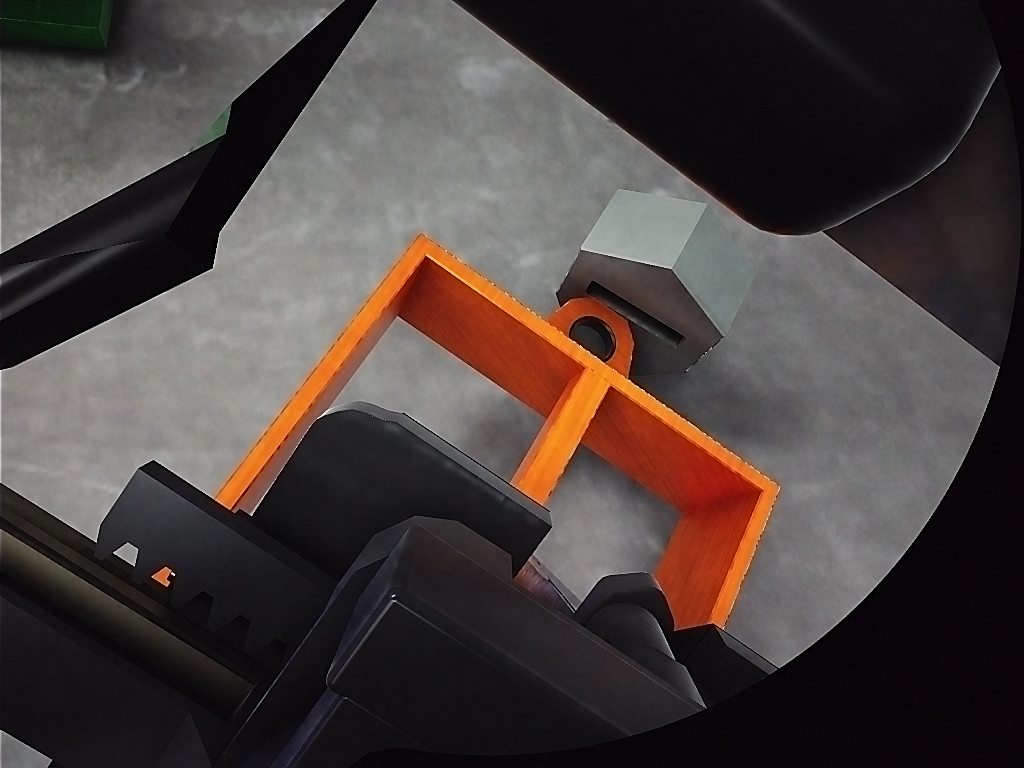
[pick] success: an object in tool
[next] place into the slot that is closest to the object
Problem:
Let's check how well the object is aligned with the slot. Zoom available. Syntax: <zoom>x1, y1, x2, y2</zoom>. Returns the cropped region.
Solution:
<zoom>440, 160, 770, 490</zoom>
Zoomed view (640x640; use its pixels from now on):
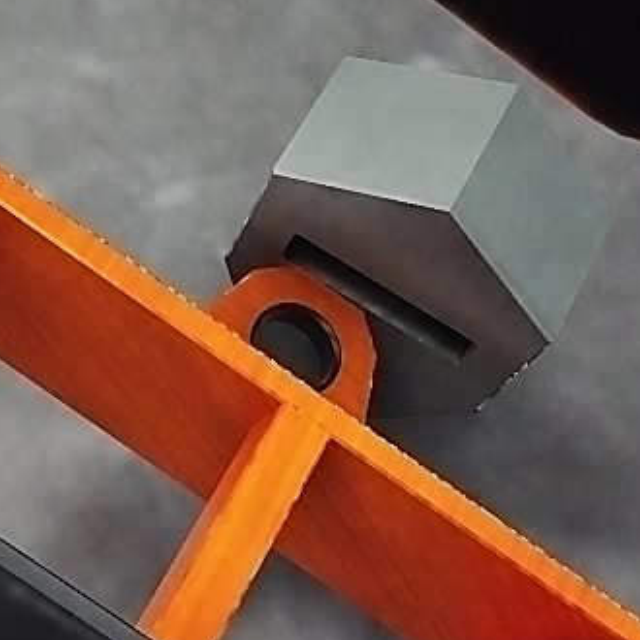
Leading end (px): (323, 295)
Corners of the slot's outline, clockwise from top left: (295, 232), (478, 345), (458, 365), (280, 256)
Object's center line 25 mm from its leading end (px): (246, 425)
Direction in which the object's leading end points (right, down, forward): [0.48, -0.77, 0.42]
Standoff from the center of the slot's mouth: 1.1 mm
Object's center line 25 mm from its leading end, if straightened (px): (246, 425)
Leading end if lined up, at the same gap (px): (375, 305)
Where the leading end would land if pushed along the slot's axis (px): (326, 289)
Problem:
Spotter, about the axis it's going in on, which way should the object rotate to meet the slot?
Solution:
Counterclockwise
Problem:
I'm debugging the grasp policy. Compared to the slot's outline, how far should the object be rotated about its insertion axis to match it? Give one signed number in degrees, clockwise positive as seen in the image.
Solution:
-7°
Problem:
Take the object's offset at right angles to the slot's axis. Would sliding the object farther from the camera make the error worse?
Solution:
Yes
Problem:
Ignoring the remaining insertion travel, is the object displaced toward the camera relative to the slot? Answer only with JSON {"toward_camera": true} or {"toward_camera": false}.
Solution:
{"toward_camera": false}
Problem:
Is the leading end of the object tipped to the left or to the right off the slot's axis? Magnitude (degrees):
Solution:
0°
